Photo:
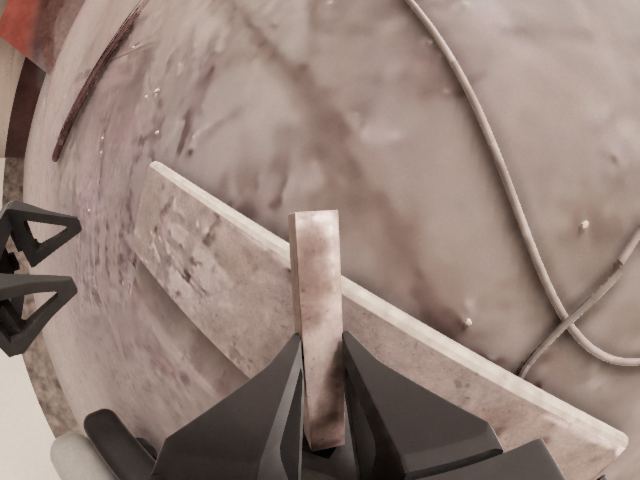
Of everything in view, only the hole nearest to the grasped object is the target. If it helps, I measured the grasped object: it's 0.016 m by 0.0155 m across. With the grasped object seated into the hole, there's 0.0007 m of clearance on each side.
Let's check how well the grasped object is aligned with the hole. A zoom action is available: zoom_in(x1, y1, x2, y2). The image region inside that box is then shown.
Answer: zoom_in(260, 330, 400, 470)
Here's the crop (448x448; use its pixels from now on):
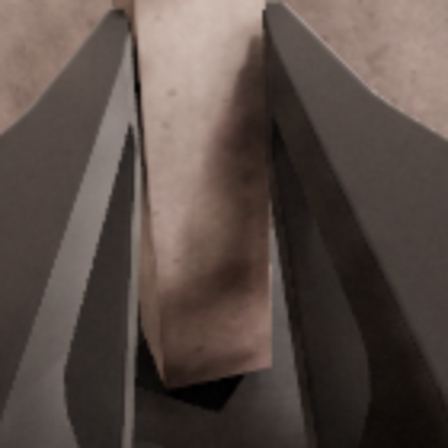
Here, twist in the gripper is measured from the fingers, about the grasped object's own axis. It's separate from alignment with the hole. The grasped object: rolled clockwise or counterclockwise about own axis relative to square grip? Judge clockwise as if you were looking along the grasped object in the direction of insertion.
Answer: Counterclockwise
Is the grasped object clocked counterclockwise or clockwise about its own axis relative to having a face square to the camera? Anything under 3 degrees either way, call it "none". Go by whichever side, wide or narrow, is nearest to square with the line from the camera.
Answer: Counterclockwise
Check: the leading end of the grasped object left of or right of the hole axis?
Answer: Right
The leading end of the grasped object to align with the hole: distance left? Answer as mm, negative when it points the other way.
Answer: 2.1
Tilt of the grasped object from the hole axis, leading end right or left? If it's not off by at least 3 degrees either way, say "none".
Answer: none
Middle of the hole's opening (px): [190, 361]
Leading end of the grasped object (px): [204, 348]
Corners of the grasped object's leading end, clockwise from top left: [141, 328], [238, 308], [272, 367], [166, 392]
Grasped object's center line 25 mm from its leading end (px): [197, 223]
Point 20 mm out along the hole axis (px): [187, 266]
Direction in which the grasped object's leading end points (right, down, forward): [0.05, 1.00, 0.06]
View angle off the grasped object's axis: 47 degrees
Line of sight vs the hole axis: 45 degrees
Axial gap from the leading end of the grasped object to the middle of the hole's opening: 1.9 mm
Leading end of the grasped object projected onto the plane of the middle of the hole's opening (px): [204, 356]
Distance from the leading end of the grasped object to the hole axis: 2.4 mm
